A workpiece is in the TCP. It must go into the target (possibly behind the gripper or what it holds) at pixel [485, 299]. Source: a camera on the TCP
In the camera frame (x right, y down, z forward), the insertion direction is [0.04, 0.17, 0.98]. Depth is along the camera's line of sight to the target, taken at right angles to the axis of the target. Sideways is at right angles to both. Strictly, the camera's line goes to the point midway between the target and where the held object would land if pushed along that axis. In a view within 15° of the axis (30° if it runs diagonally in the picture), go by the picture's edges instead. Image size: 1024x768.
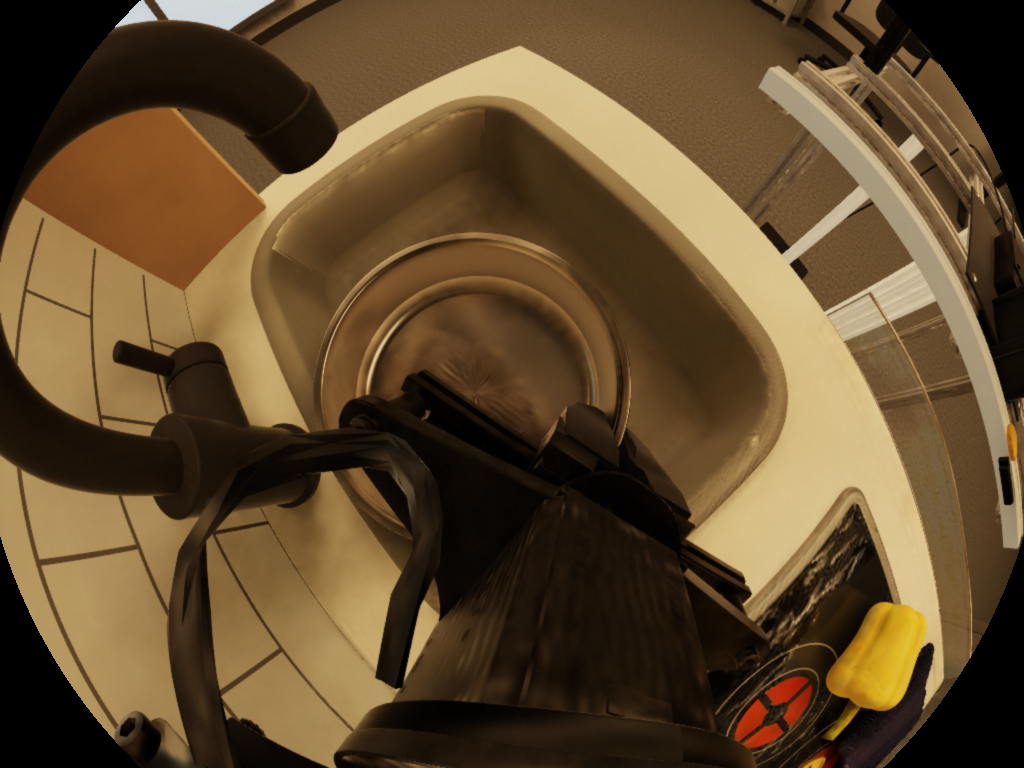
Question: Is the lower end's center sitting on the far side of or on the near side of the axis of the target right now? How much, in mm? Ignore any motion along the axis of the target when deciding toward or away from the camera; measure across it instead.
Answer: near side, 33 mm
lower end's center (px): (474, 393)
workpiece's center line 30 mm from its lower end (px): (460, 378)
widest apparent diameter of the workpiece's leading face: 227 px
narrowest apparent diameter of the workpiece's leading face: 222 px
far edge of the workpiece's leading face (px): (432, 296)
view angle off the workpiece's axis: 11 deg
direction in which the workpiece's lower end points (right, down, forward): [0.03, 0.17, 0.98]
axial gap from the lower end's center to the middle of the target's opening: 1 mm
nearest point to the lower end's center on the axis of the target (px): (485, 297)
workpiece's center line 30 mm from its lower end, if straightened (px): (459, 378)
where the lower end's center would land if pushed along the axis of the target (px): (475, 394)
